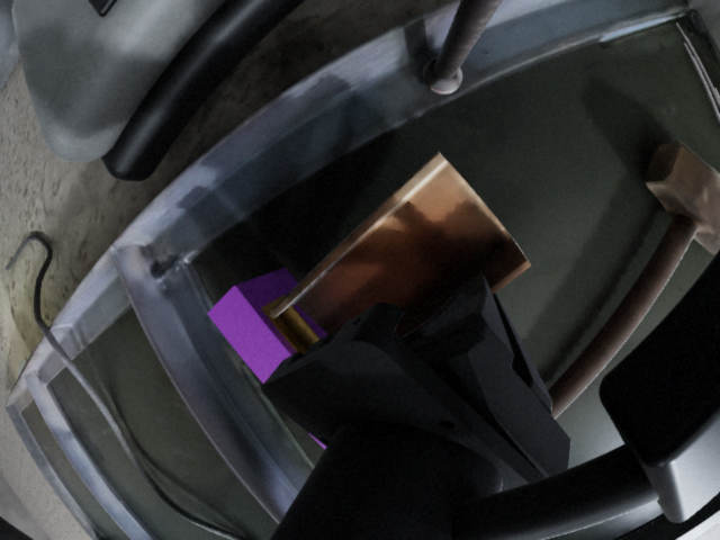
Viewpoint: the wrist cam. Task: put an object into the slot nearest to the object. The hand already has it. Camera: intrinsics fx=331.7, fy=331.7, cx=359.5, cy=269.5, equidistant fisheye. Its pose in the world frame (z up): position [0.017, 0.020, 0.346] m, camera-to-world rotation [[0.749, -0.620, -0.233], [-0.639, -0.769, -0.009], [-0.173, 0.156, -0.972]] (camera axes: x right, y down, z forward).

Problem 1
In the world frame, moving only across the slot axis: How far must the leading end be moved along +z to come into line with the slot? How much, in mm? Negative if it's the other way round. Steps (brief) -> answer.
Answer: Move down in the image ≈ 0.4 mm, along [0.00, -0.99, 0.10]
Move farther from the camera ≈ 5.2 mm, along [0.00, -0.10, -0.99]
z: 0.4 × 0.1 + 5.2 × -0.99 = -5.1 mm
=> -5.1
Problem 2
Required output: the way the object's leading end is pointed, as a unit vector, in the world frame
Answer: [-0.98, -0.03, -0.20]
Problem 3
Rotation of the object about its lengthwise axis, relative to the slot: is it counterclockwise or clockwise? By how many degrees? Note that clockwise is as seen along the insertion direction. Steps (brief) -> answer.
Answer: Across its leading end, its midline runs from (279, 302) to (355, 374)
Matched to the slot, that would run from (283, 299) to (353, 378)
So it's rolled about 8° counterclockwise
=> Counterclockwise, 8°
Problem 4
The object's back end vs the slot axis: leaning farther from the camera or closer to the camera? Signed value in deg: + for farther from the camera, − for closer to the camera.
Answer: -12
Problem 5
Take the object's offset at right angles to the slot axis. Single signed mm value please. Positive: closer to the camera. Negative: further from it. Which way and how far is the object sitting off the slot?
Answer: 5.2
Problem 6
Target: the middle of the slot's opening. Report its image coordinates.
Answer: (310, 346)
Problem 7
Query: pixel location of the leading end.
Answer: (318, 339)
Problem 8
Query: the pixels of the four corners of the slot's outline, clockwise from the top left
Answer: (266, 312), (286, 300), (349, 374), (338, 396)
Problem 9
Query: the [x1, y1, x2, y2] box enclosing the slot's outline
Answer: [266, 300, 349, 396]
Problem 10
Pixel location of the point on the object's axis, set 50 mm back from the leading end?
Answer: (374, 295)
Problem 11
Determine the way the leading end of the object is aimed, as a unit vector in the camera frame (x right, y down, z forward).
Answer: [-0.68, 0.59, 0.43]
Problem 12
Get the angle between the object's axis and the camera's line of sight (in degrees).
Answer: 52°
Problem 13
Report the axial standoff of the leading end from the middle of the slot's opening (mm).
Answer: 10.1 mm
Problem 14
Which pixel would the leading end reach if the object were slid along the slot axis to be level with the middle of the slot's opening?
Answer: (307, 348)
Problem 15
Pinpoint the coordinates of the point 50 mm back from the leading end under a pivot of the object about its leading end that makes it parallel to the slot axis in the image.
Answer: (379, 292)
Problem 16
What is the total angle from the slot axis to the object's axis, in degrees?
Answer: 12°
